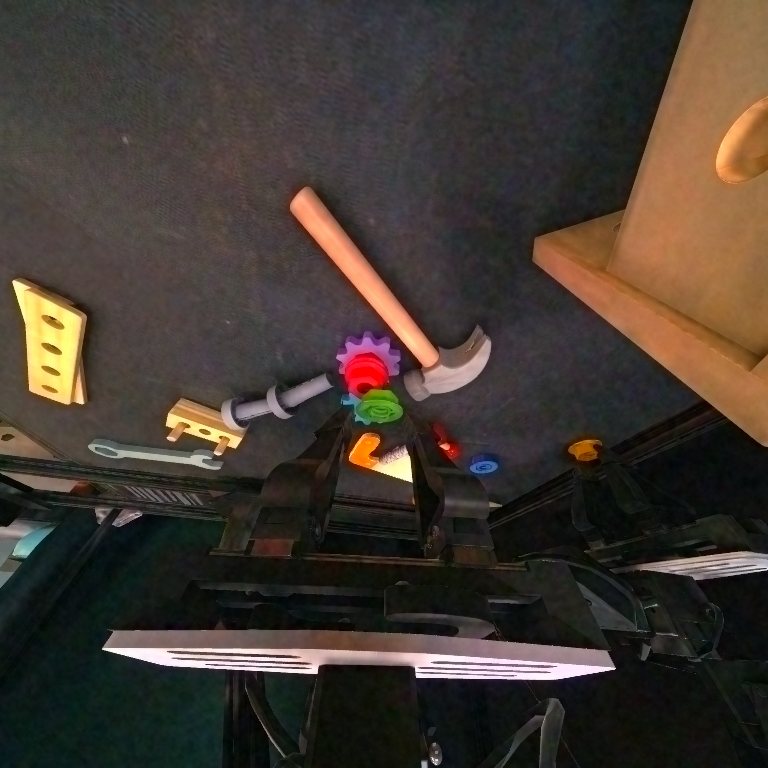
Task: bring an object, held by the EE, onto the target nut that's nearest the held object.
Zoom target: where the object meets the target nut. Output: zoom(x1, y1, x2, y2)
zoom(330, 340, 440, 450)
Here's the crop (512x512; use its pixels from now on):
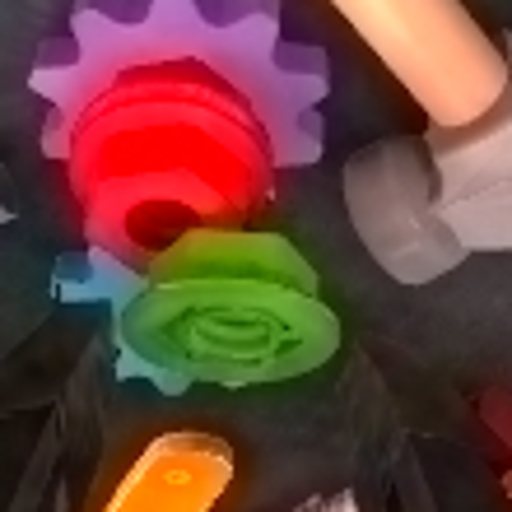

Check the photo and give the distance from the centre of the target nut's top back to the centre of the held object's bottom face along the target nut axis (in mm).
4.1 mm

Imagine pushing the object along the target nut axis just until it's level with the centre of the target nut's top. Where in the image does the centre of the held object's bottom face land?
(234, 250)

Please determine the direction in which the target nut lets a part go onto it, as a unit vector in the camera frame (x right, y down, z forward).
[0.03, -0.71, 0.71]

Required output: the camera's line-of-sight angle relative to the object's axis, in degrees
60 degrees

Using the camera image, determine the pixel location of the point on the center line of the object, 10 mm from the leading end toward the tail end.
(230, 324)

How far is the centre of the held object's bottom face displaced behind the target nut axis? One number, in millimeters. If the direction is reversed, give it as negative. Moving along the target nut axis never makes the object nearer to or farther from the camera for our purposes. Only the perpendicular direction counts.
+4.0

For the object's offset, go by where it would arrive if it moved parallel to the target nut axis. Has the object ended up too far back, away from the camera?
Yes

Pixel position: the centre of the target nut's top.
(163, 227)

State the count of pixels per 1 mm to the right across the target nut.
6.2

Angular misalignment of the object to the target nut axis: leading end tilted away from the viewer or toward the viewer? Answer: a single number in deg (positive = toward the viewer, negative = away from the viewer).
+11

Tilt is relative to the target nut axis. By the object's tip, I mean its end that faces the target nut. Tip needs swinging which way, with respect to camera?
Away from the camera.

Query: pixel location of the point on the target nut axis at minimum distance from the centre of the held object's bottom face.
(160, 246)

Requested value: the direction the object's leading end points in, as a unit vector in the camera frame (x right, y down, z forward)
[0.04, -0.83, 0.55]

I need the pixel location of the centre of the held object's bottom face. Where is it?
(233, 269)
